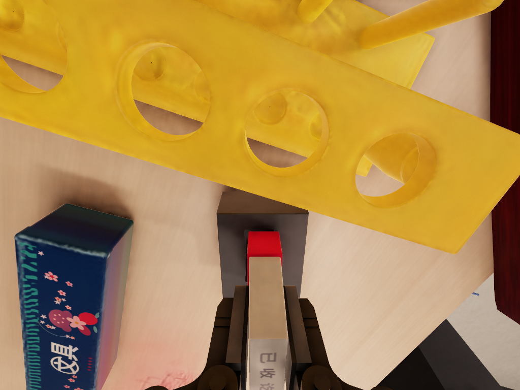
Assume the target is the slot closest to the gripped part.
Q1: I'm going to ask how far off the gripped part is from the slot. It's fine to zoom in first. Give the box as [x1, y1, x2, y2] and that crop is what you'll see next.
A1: [160, 110, 440, 390]
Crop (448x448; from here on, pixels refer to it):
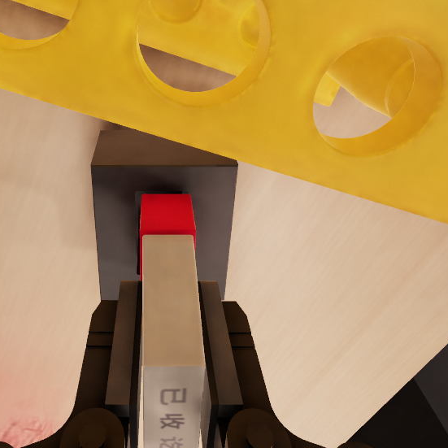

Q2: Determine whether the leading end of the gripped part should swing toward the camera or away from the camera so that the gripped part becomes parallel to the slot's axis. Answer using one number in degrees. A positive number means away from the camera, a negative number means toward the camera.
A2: -1

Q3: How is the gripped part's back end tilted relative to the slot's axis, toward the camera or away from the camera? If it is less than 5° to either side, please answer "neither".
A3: neither

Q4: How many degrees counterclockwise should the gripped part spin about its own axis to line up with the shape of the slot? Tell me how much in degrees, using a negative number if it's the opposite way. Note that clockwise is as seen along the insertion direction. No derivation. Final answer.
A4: 0

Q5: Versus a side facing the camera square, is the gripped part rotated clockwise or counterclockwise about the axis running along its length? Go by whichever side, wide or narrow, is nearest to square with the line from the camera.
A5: Clockwise

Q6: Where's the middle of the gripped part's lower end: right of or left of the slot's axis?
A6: Right

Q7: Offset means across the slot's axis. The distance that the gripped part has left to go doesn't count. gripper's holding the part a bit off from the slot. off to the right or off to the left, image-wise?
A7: to the right

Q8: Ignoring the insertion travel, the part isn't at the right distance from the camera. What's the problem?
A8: It's too close to the camera.

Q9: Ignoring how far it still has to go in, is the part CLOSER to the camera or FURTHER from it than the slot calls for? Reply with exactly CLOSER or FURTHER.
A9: CLOSER

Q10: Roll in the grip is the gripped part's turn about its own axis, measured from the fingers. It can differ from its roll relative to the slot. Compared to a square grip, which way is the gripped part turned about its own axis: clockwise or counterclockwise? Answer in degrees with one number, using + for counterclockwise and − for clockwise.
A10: +1
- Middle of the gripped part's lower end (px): [165, 236]
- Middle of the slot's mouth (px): [161, 235]
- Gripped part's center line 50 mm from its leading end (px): [170, 360]
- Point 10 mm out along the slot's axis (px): [161, 253]
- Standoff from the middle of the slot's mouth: 3.7 mm
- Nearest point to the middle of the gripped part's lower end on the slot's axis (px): [161, 241]
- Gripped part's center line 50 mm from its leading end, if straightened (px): [171, 363]
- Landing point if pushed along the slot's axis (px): [165, 230]
